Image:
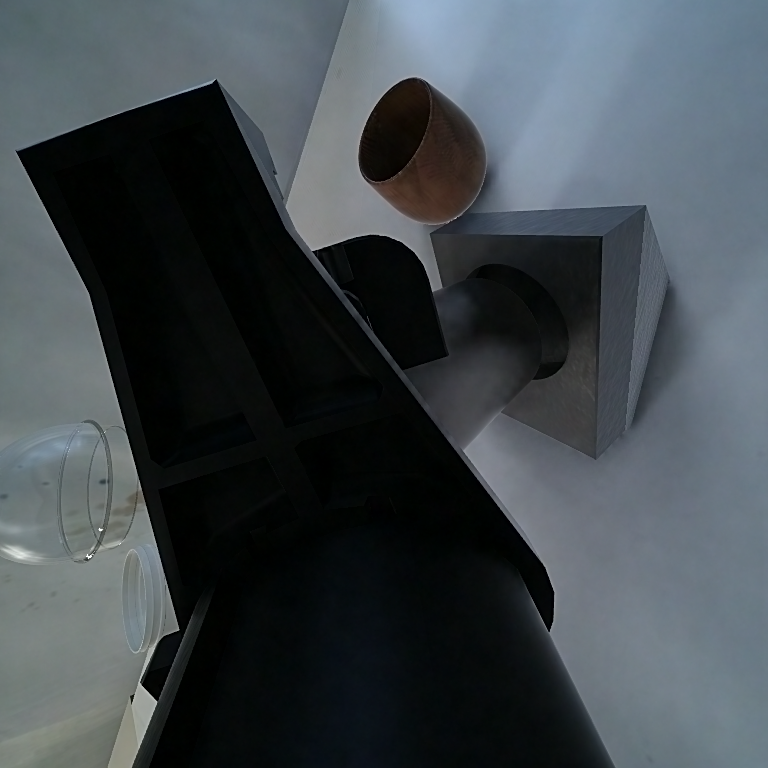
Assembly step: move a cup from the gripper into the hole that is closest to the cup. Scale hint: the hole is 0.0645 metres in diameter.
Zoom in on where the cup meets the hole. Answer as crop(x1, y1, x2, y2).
crop(400, 190, 640, 430)
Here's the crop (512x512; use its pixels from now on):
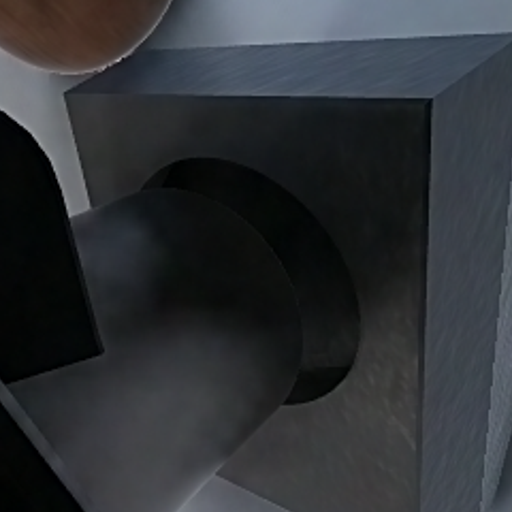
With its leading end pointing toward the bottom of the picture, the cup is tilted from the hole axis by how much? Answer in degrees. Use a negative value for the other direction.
2.5
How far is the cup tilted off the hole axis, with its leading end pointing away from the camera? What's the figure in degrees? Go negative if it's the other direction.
10.4
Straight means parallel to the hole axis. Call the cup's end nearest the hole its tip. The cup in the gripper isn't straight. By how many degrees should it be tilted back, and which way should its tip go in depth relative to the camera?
10.4°, tip toward the camera
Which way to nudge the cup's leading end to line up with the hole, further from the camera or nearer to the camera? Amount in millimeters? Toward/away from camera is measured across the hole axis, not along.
nearer, 8 mm
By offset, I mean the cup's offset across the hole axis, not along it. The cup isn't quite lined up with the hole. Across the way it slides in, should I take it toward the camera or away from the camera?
toward
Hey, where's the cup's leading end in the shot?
(184, 313)
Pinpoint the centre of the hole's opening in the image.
(230, 289)
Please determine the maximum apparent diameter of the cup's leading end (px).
258 px
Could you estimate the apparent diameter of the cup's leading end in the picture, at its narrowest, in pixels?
195 px
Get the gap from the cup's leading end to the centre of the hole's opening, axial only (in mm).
8 mm
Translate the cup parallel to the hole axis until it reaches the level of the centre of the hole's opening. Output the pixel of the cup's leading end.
(206, 297)
